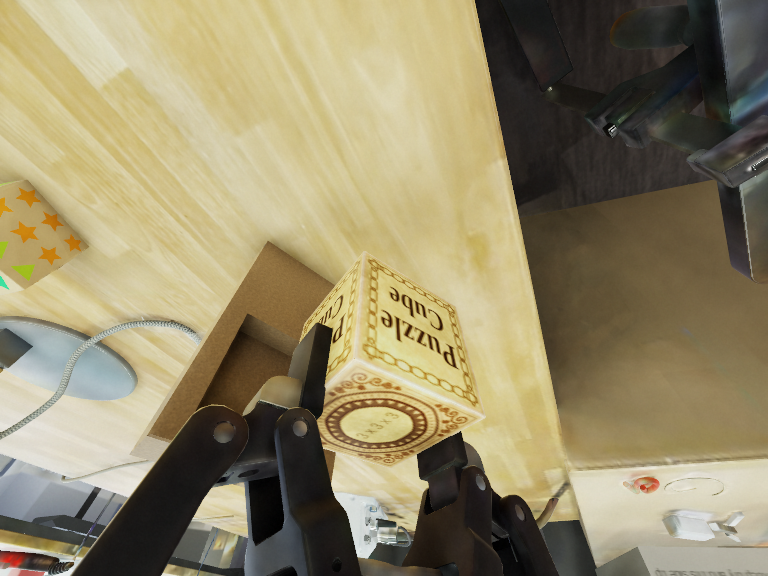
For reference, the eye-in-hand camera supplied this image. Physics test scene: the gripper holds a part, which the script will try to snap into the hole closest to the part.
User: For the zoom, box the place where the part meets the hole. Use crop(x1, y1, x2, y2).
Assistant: crop(90, 226, 440, 576)
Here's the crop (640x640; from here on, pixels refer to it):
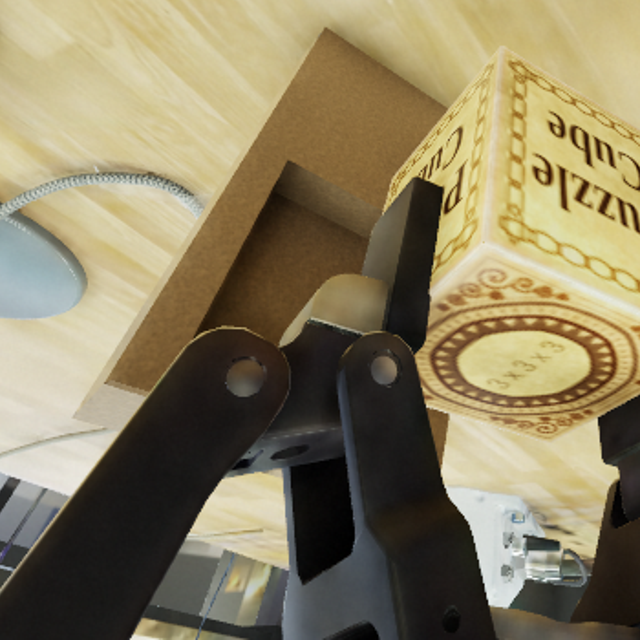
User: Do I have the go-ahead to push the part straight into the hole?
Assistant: No. Tilt the part's tail end 6° down in the image, pivoting on its leading end. Shift the part 26.4 mm up in the image. Then push it straight in.
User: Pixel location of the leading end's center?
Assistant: [464, 300]
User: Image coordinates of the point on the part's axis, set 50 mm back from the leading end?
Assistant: [580, 201]
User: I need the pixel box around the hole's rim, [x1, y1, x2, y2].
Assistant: [192, 159, 435, 414]
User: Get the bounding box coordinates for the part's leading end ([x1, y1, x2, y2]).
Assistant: [336, 177, 550, 444]
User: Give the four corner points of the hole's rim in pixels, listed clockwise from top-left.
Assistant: [288, 159], [435, 239], [397, 414], [192, 338]
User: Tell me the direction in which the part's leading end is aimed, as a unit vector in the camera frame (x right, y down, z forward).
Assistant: [-0.59, 0.62, 0.51]
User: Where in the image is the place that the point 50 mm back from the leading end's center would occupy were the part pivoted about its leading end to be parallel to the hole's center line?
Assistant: [596, 217]
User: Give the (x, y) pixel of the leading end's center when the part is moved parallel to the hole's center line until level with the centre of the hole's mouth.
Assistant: [386, 349]
